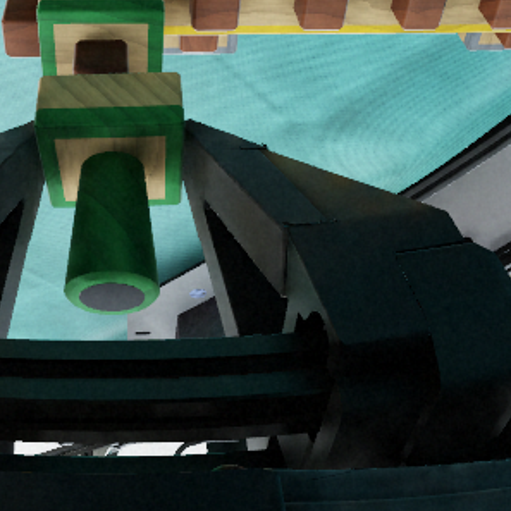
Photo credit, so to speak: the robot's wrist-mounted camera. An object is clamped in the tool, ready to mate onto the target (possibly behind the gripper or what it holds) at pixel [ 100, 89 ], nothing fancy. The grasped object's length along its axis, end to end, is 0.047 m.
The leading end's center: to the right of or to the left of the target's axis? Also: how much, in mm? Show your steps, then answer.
Leading end at (112, 116), target at (100, 89)
Gap along the axis ≈ 7.6 mm
Pushed straight on, it lands at (113, 96)
Its miss has a component of 12.3 px right
Scale that way ≈ 4.1 px/mm
Offset = 12.3 / 4.1 = 3.0 mm
So: right, 3.0 mm

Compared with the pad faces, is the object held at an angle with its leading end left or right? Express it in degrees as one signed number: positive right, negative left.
0

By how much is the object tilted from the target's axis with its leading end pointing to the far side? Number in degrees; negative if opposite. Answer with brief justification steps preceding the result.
If it were straight, the object would be seen about 42° from end-on
It's seen about 49° from end-on
Its rear end leans 49 - 42 = 7° to the far side, so its leading end points to the near side
So: -7

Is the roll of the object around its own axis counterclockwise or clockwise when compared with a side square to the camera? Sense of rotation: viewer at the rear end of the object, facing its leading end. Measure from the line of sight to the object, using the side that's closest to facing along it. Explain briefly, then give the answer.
Across its leading end, its midline runs from (46, 118) to (179, 114)
Square to the camera, that would run from (46, 116) to (179, 117)
So it's rolled about 3° counterclockwise
So: counterclockwise

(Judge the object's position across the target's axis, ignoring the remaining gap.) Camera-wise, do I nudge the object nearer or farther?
nearer

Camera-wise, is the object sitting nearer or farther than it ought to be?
farther

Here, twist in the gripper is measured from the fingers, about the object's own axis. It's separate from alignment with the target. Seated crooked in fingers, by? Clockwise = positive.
-2°

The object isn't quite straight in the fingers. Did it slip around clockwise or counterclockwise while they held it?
It slipped around counterclockwise, 2 degrees.

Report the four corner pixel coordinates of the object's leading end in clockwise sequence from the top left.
(38, 72), (180, 68), (178, 155), (54, 158)

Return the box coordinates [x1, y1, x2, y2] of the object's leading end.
[38, 68, 180, 158]

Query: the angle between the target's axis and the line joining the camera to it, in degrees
40 degrees

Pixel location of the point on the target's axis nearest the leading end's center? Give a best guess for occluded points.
(100, 110)
